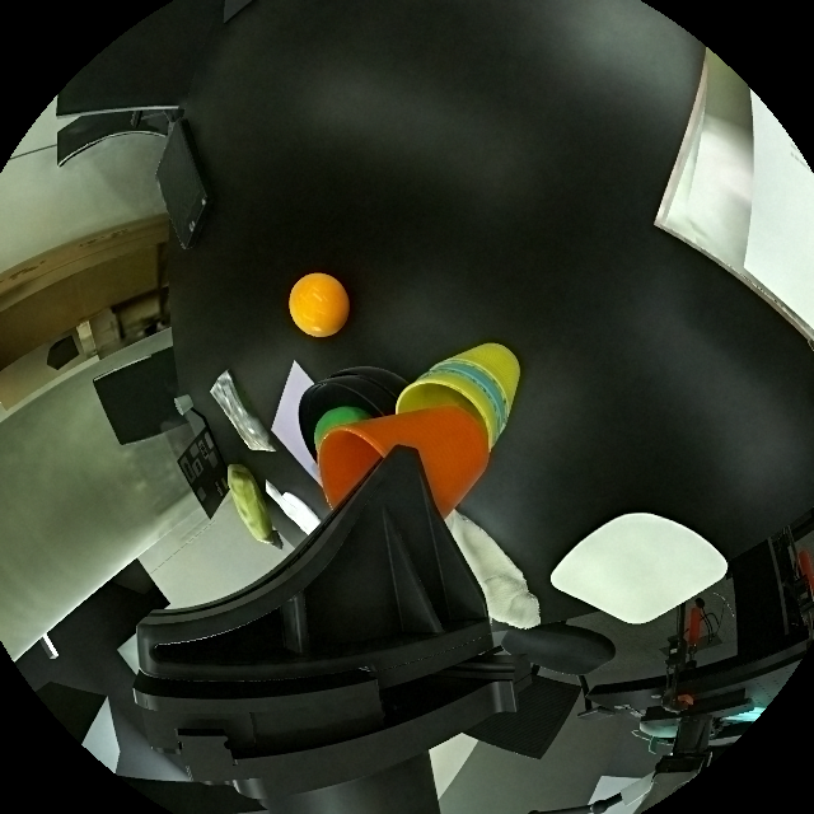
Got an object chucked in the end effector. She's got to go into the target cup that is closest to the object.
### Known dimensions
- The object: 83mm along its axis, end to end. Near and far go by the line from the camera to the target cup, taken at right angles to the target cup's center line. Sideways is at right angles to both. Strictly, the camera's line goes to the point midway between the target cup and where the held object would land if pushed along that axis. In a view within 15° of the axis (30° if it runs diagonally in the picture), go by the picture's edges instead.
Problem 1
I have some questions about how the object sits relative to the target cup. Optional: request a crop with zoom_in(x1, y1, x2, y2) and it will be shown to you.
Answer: zoom_in(360, 360, 590, 590)
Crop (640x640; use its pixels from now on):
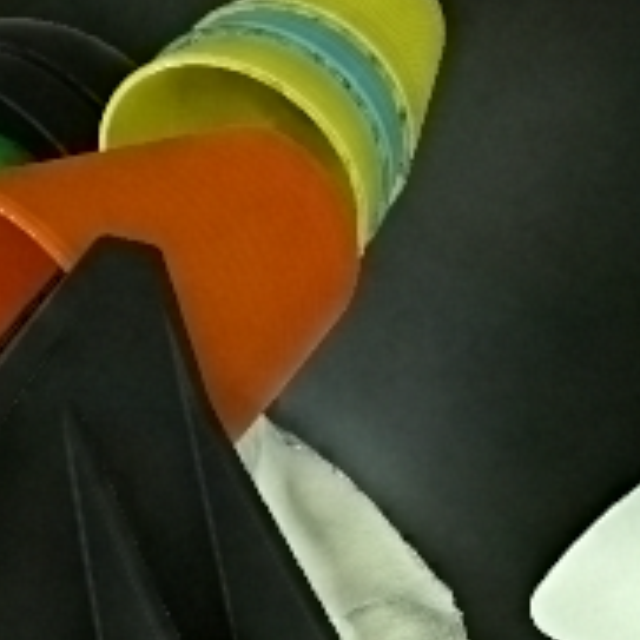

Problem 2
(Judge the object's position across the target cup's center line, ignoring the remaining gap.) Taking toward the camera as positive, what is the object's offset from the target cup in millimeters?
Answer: 9.6 mm

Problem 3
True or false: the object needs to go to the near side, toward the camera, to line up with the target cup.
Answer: False

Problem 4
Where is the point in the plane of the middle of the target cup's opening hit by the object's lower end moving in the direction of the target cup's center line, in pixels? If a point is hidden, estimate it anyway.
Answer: (283, 207)

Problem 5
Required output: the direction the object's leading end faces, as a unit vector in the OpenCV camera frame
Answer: [0.68, -0.27, 0.69]

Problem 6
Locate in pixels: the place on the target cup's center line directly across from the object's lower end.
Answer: (202, 217)

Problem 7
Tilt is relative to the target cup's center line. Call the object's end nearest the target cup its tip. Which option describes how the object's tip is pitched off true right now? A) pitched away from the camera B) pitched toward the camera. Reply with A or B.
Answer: A

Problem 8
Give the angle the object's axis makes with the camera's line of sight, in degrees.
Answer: 42°

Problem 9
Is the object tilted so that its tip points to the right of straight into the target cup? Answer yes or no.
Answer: yes

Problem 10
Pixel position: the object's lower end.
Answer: (264, 232)

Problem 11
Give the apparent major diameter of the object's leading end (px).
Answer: 224 px

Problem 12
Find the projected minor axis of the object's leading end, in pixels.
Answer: 168 px

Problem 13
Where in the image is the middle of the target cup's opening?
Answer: (224, 194)
